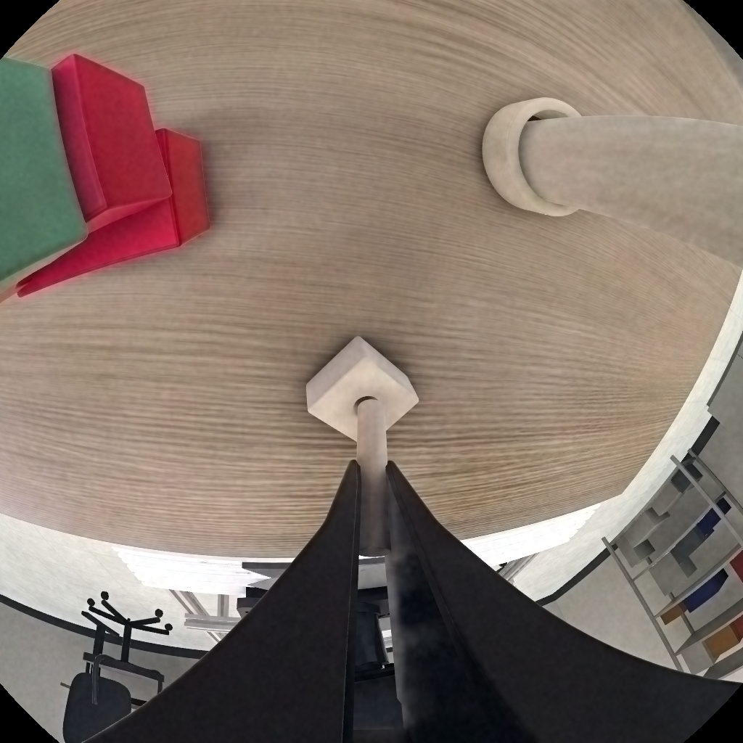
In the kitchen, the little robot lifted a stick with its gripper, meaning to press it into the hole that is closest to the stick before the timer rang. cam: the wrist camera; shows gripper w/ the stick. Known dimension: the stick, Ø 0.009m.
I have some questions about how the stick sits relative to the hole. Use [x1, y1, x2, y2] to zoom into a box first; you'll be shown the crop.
[300, 380, 450, 530]
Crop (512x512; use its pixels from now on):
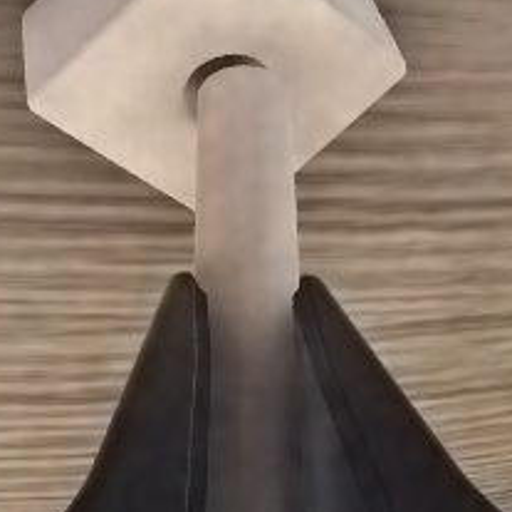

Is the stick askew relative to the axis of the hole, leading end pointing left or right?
right

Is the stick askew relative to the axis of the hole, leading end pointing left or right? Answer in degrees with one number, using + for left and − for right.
-12.6

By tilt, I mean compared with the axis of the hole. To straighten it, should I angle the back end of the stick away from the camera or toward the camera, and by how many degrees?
Toward the camera, 8.0 degrees

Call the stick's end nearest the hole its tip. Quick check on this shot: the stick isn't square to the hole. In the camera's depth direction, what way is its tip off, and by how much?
Toward the camera, 8.0°

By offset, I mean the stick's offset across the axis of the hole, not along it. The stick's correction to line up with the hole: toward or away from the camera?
Away

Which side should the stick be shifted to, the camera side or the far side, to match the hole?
The far side, 4.1 mm.

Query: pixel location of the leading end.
(243, 94)

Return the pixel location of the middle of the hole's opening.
(229, 94)

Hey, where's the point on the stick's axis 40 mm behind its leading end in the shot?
(249, 485)

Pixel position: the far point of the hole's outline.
(239, 127)

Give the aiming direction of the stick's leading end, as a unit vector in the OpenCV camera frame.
[-0.01, -0.68, 0.73]

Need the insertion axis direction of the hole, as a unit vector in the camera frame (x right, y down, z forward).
[-0.20, -0.53, 0.83]

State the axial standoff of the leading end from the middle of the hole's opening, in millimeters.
5.6 mm

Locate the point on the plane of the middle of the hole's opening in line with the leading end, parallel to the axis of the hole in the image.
(233, 60)

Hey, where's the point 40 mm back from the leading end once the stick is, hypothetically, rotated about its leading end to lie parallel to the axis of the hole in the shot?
(352, 431)

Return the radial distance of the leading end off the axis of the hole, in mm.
4.4 mm
